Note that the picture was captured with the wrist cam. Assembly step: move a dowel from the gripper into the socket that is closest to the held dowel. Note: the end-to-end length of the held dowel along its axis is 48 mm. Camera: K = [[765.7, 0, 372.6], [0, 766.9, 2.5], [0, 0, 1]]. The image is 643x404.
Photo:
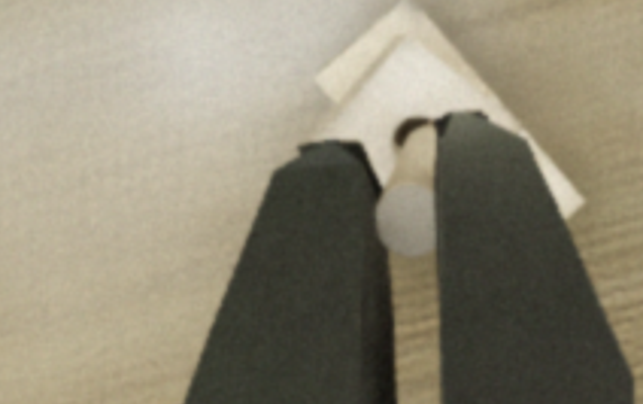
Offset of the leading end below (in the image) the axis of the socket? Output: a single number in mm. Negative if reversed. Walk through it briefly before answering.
Leading end at (429, 150), socket at (418, 141)
Gap along the axis ≈ 4.0 mm
Pushed straight in, it lands at (426, 146)
Its miss has a component of 5.3 px down in the image
Scale that way ≈ 5.25 px/mm
Offset = 5.3 / 5.25 = 1.0 mm
Answer: +1.0

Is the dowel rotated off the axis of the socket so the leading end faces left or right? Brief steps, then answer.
Leading end at (429, 150)
30 mm back along its center line: (418, 188)
If it were straight, that would be at (450, 185)
The difference has a component of 31.2 px left
At about 6.76 px/mm, that's 31.2 / 6.76 = 4.6 mm
Its rear end leans asin(4.6 / 30) = 9° that way, so its leading end points right
Answer: Right
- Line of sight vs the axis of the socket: 10°
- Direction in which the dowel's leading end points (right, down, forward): [0.12, 0.01, 0.99]
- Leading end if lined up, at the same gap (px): (420, 145)
